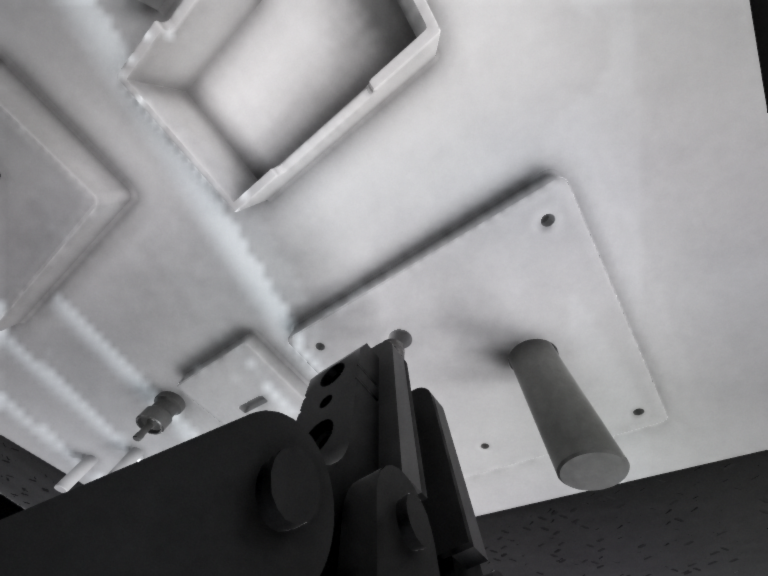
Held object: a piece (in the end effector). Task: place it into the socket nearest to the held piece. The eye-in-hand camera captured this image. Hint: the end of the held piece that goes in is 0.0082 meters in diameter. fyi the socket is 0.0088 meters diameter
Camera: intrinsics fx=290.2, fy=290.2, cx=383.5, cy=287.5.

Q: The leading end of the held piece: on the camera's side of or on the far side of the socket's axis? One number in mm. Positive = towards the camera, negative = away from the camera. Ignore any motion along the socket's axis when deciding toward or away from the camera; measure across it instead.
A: 6.4
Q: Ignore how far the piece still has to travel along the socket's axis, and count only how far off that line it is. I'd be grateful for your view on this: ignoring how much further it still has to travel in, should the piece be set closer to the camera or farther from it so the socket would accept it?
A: farther
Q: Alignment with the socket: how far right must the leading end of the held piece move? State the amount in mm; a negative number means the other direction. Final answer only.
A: 2.4
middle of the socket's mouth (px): (399, 339)
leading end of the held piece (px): (392, 348)
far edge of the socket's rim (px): (398, 348)
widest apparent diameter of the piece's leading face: 25 px
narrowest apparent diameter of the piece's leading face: 20 px
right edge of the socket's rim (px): (411, 340)
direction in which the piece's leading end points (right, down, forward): [0.08, -0.42, 0.90]
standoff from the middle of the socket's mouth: 13.8 mm
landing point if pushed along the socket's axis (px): (395, 324)
